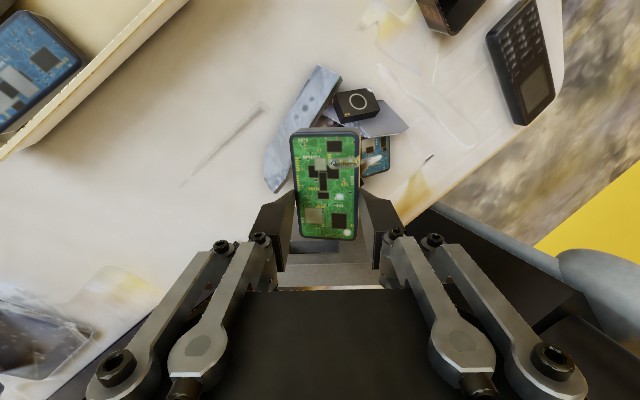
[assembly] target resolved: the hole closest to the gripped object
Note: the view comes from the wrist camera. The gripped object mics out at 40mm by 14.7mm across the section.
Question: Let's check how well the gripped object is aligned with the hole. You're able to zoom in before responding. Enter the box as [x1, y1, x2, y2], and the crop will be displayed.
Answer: [210, 60, 470, 320]
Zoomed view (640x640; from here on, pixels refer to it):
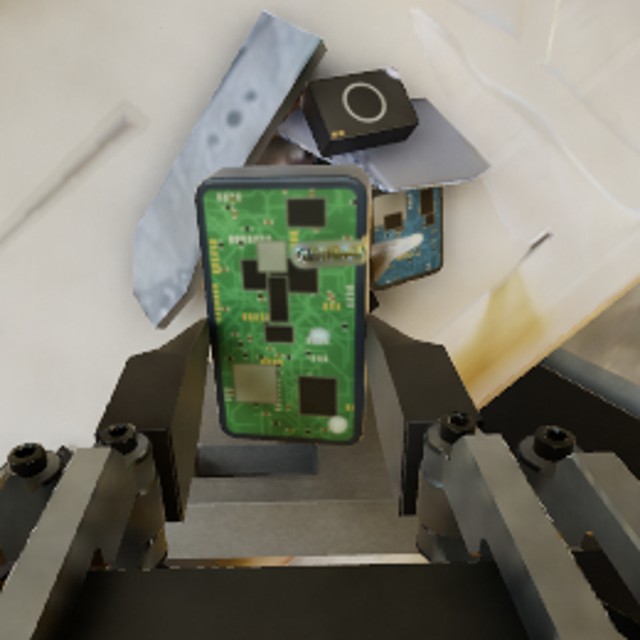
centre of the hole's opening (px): (253, 460)
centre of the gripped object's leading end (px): (293, 429)
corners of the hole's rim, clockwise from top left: (192, 446), (317, 443), (319, 474), (185, 478)
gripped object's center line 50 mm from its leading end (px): (286, 261)
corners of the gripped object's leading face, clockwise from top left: (237, 411), (360, 418), (357, 449), (225, 440)
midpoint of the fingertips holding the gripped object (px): (285, 329)
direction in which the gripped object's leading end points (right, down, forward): [0.05, 0.89, 0.45]
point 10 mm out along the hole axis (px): (251, 434)
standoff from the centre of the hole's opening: 20 mm
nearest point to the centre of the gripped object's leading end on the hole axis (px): (248, 408)
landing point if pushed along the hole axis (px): (296, 483)
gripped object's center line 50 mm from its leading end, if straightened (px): (285, 262)
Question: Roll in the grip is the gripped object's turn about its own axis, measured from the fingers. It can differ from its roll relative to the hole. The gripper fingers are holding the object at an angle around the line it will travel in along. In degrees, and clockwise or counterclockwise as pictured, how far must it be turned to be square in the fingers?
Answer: 10 degrees, counterclockwise
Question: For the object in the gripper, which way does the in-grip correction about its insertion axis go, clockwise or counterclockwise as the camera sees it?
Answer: counterclockwise
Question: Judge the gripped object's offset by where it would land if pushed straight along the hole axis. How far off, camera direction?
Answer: 12 mm too close to the camera.
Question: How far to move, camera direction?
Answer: 12 mm away from the camera.
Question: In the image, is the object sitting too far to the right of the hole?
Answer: Yes
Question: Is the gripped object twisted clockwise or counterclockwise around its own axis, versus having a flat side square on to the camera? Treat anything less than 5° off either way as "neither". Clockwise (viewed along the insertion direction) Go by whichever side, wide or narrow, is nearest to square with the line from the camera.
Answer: clockwise
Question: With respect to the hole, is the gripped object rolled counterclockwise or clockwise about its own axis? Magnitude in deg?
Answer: clockwise, 9°
